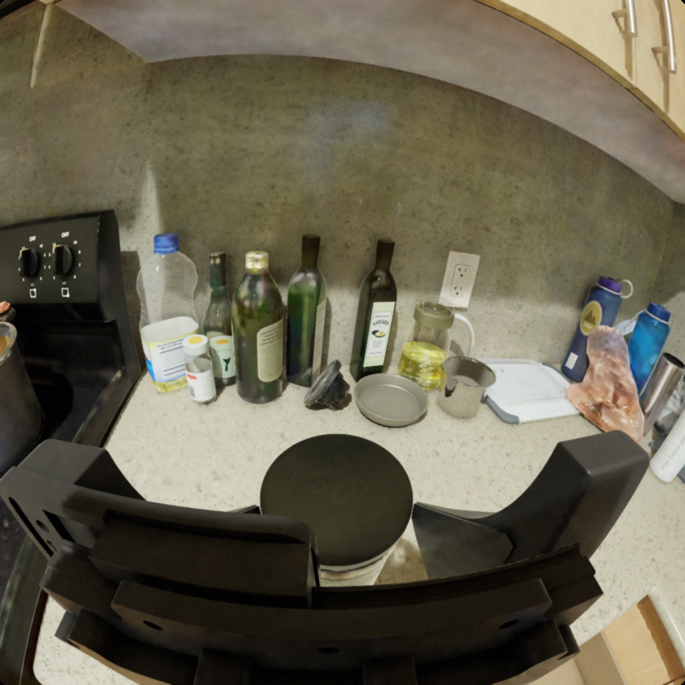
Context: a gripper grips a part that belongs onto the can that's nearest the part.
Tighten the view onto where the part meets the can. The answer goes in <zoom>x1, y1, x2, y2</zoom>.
<zoom>180, 390, 450, 660</zoom>
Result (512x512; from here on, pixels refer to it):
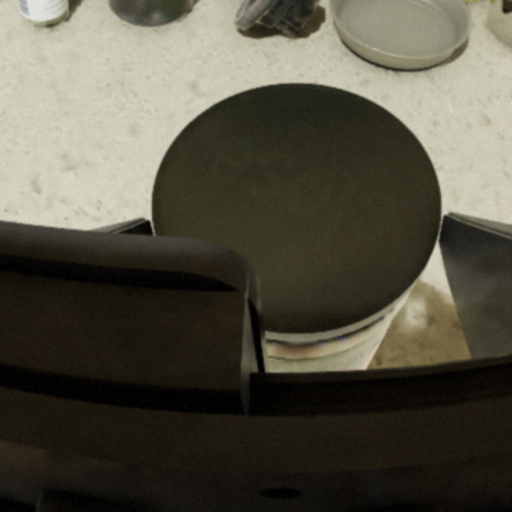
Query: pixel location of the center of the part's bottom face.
[296, 208]
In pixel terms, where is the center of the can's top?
[293, 228]
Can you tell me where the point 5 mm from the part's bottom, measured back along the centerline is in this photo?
[296, 200]
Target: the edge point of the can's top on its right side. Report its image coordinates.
[422, 244]
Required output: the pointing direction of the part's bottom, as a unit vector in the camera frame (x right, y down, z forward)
[-0.01, 0.81, 0.59]
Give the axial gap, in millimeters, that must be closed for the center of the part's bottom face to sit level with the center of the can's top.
8.1 mm
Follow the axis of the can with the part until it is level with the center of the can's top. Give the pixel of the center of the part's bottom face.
[293, 223]
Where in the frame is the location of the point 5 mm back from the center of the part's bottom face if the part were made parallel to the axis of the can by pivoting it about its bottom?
[298, 198]
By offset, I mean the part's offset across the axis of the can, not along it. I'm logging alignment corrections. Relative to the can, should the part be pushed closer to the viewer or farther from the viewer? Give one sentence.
It should be pushed closer to the viewer.
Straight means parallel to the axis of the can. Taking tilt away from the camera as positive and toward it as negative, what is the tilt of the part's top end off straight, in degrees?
-8°
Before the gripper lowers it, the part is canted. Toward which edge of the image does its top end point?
Left
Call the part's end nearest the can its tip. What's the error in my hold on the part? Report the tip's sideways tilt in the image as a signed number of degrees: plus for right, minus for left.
4°
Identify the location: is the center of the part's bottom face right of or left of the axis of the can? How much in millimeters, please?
0.1 mm right
